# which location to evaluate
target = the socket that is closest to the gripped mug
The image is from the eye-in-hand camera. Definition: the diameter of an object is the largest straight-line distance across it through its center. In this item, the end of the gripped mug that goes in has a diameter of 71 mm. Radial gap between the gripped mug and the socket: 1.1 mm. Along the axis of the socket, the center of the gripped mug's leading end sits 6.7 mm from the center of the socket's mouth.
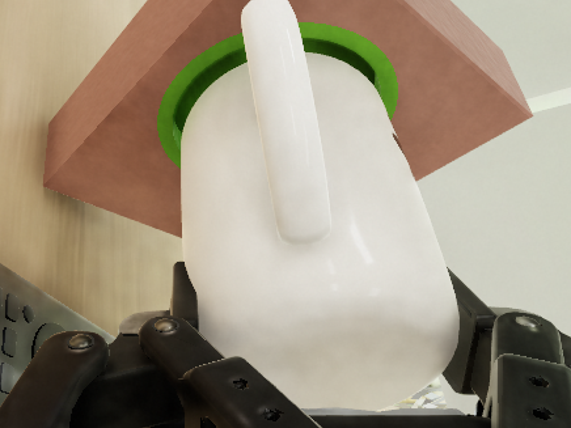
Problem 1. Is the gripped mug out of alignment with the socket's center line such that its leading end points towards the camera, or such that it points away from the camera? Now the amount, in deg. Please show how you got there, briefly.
If it were straight, the gripped mug would be seen about 50° from end-on
It's seen about 39° from end-on
Its rear end leans 50 - 39 = 11° towards the camera, so its leading end points away from the camera
Answer: away, 11°

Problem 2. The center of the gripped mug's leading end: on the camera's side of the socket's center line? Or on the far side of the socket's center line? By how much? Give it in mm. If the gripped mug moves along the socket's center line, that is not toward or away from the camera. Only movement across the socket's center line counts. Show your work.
Leading end at x=280, y=141, socket at x=274, y=122
Gap along the axis ≈ 6.7 mm
Pushed straight in, it lands at x=278, y=127
Its miss has a component of 5.9 px away from the camera
Scale that way ≈ 1.87 px/mm
Offset = 5.9 / 1.87 = 3.2 mm
Answer: far side, 3.2 mm
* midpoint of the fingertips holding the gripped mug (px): x=298, y=280
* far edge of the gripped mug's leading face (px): x=292, y=209
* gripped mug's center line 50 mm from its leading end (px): x=301, y=247
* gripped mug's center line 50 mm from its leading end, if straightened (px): x=301, y=264
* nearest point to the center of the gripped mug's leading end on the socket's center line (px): x=277, y=136
